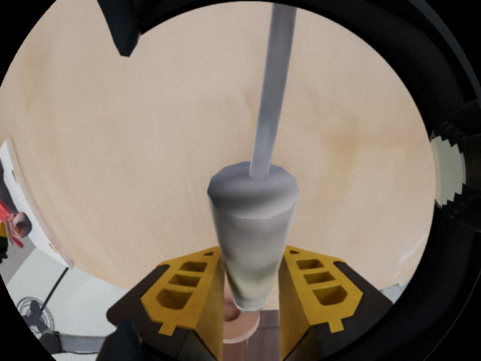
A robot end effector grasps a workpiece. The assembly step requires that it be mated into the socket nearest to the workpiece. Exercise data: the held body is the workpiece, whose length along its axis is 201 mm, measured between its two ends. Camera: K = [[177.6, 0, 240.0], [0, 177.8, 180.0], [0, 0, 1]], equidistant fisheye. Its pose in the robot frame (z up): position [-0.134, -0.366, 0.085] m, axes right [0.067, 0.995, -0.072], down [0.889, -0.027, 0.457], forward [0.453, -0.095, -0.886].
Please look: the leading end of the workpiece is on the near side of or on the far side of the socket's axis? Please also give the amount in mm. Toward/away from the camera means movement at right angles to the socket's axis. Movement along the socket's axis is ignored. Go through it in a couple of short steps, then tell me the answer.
Leading end at (250, 297), socket at (226, 309)
Gap along the axis ≈ 36.8 mm
Pushed straight in, it lands at (251, 312)
Its miss has a component of 7.8 px to the near side
Scale that way ≈ 0.9 px/mm
Offset = 7.8 / 0.9 = 8.7 mm
Final answer: 8.7 mm to the near side
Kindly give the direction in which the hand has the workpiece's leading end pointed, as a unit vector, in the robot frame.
[0.98, -0.06, -0.17]
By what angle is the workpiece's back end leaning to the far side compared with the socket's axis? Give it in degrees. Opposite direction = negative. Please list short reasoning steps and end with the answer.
Leading end at (250, 297)
50 mm back along its center line: (252, 274)
If it were straight, that would be at (248, 262)
The difference has a component of 12.3 px to the near side
At about 1.4 px/mm, that's 12.3 / 1.4 = 8.8 mm
Its back end leans asin(8.8 / 50) = 10° that way, so its leading end points to the far side
Final answer: -10
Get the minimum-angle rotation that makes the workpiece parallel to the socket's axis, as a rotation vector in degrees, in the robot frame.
[0, -10, 3]
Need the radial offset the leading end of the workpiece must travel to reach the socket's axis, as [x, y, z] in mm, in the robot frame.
[0.0, -23.8, -2.4]
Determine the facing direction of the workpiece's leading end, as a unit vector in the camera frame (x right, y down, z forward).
[0.02, 0.80, 0.60]
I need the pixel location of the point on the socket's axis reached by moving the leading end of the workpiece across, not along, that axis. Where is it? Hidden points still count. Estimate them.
(221, 293)
